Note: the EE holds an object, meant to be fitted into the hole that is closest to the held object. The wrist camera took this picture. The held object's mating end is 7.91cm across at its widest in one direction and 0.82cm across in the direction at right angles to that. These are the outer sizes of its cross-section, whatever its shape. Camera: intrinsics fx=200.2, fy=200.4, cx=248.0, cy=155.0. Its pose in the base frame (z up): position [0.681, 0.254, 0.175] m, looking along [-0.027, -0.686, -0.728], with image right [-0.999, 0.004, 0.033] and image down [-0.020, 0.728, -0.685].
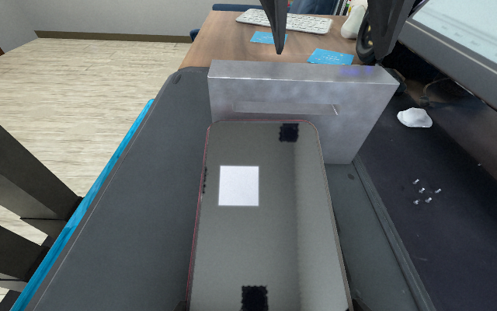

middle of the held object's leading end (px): (261, 121)
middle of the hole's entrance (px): (287, 108)
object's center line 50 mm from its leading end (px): (266, 185)
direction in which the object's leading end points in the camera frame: [-0.02, -0.88, 0.47]
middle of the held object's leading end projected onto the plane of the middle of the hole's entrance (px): (261, 116)

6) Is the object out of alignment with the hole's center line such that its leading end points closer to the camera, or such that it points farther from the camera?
closer

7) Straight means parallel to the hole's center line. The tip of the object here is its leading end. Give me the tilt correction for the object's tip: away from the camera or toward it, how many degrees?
Away from the camera, 15°

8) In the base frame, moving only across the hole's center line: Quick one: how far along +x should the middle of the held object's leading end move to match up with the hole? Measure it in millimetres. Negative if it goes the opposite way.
-18.3

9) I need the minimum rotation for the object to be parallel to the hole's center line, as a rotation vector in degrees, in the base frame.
[15, 0, -2]

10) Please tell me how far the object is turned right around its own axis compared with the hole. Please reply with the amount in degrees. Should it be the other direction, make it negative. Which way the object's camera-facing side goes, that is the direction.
-1

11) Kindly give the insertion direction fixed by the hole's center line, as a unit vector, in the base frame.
[0.00, -1.00, 0.00]

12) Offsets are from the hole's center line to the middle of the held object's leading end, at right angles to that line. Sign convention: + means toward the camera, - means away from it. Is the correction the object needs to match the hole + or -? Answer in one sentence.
The correction is +.

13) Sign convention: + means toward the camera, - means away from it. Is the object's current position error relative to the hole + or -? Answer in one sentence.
The error is -.

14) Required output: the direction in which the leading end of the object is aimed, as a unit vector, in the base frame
[0.03, -0.97, 0.26]
